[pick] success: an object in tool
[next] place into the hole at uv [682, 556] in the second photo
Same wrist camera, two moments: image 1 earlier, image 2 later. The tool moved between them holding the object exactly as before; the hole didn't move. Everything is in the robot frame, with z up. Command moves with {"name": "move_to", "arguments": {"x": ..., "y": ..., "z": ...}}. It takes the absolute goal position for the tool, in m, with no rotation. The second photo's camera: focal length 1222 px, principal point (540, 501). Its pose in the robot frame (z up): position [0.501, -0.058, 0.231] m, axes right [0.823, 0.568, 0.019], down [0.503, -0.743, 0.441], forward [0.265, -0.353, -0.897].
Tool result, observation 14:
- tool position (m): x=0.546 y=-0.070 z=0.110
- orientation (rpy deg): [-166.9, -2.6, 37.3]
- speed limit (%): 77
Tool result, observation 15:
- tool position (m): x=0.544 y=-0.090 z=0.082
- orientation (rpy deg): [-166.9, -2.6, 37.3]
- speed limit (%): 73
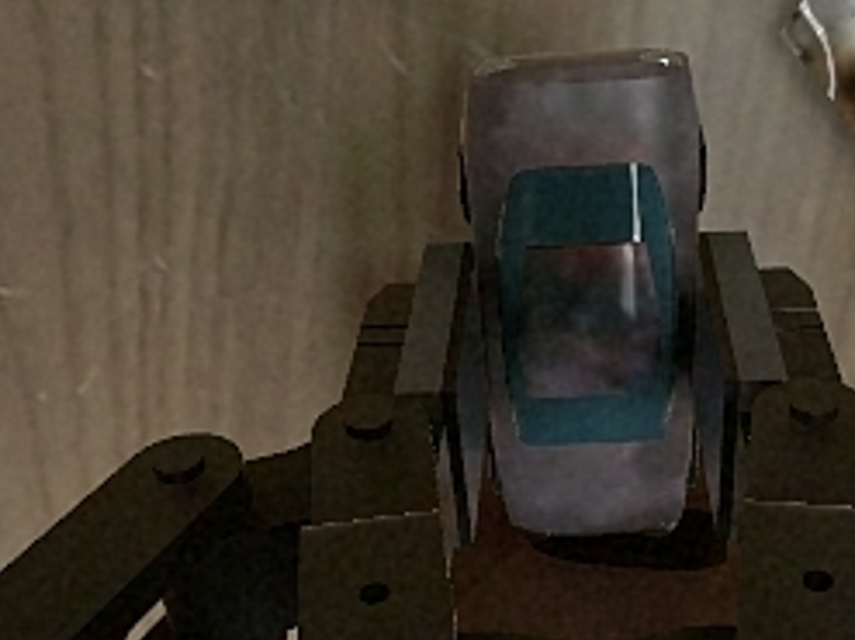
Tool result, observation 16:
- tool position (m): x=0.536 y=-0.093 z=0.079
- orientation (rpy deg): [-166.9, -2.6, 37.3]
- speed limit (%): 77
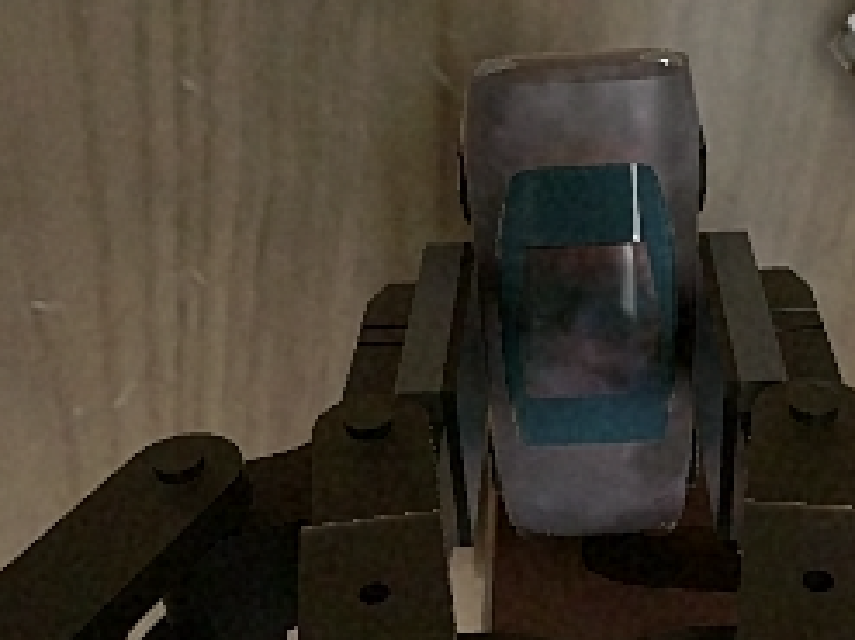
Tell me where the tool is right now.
x=0.536 y=-0.093 z=0.079
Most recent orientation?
[-166.9, -2.6, 37.3]
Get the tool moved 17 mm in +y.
{"name": "move_to", "arguments": {"x": 0.536, "y": -0.076, "z": 0.079}}
